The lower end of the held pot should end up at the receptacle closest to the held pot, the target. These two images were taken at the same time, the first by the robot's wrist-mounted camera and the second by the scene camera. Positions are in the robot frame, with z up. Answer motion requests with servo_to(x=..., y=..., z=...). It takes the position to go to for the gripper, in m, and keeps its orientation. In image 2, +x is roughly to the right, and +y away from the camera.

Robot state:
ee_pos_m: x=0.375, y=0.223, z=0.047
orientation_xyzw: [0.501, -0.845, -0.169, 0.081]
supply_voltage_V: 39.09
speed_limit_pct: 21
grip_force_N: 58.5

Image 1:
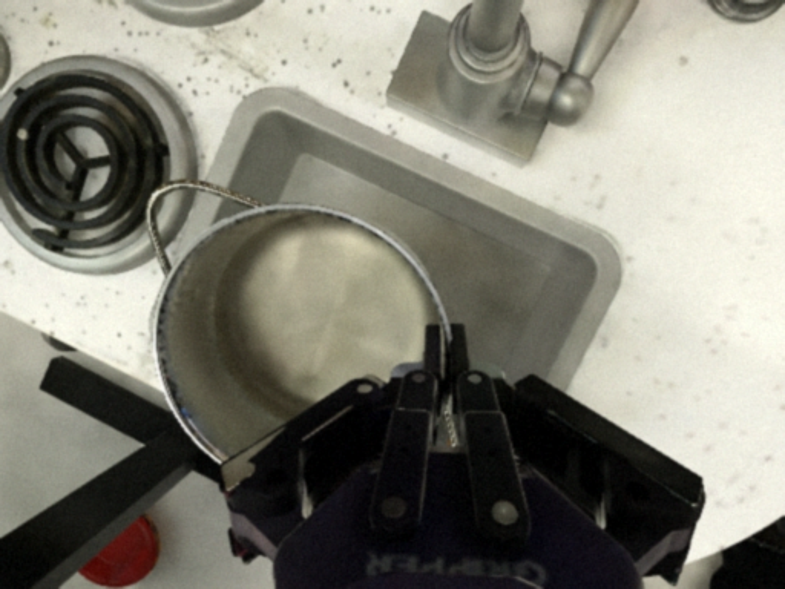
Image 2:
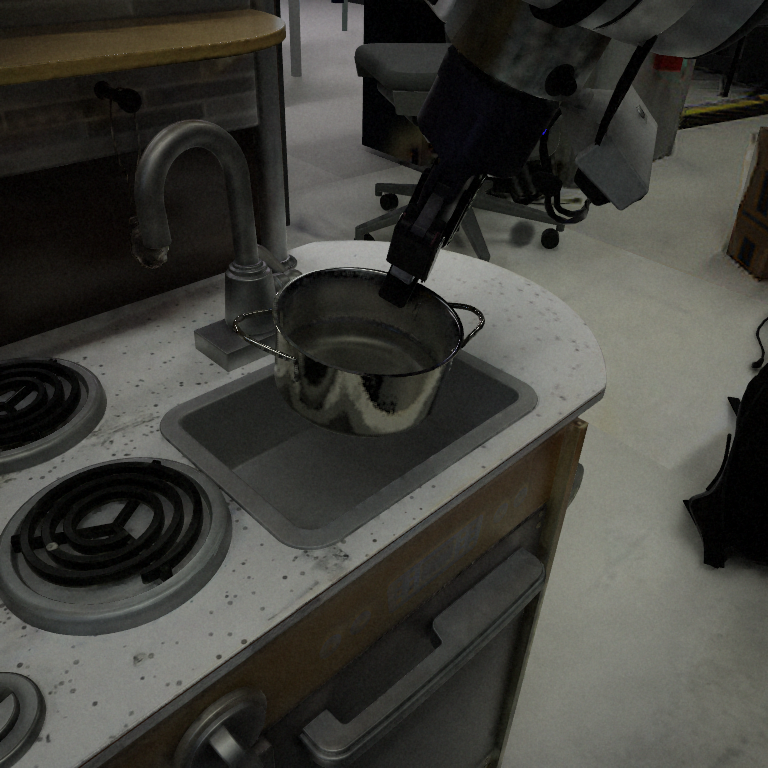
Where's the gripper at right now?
x=0.375, y=0.223, z=0.047
